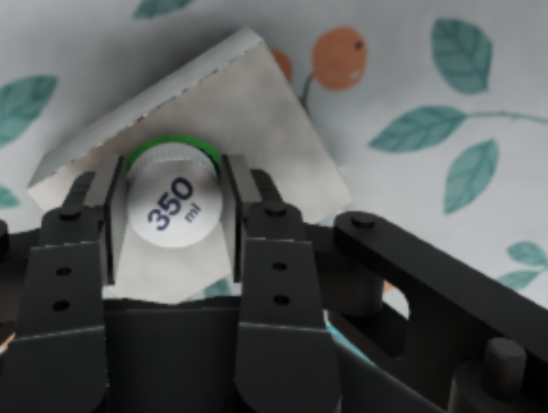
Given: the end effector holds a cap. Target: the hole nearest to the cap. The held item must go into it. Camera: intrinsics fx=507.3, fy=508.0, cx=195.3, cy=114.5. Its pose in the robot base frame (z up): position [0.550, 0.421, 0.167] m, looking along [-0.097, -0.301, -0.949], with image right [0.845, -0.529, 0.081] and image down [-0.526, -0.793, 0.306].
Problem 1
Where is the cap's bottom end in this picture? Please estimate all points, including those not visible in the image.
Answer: [172, 185]
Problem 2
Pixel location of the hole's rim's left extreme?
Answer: [125, 193]
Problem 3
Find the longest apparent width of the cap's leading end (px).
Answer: 92
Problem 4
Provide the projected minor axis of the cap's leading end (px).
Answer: 84
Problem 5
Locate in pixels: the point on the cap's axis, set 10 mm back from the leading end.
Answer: [174, 198]
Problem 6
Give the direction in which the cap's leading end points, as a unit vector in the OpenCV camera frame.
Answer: [-0.09, -0.27, 0.96]
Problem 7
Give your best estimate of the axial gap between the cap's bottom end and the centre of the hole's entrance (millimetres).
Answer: 2.3
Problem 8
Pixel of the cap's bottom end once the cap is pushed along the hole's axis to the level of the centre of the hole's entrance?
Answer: [172, 182]
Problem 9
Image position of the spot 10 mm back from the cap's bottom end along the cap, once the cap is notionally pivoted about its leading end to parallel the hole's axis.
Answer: [173, 199]
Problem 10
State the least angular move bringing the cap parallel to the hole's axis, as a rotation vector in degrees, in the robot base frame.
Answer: [1, -2, 0]
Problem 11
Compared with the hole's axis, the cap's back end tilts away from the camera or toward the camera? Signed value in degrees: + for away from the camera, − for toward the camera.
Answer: -2
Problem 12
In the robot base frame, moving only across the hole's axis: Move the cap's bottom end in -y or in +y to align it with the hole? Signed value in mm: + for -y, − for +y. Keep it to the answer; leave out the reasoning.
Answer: +2.5
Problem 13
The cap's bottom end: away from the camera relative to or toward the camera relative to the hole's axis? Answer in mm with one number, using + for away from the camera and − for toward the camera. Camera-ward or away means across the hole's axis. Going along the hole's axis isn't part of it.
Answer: -2.5
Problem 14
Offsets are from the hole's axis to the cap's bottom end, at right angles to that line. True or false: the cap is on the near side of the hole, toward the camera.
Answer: True
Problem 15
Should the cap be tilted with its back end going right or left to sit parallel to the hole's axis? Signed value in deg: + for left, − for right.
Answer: +1
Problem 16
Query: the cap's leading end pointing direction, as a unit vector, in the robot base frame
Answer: [-0.03, -0.02, -1.00]
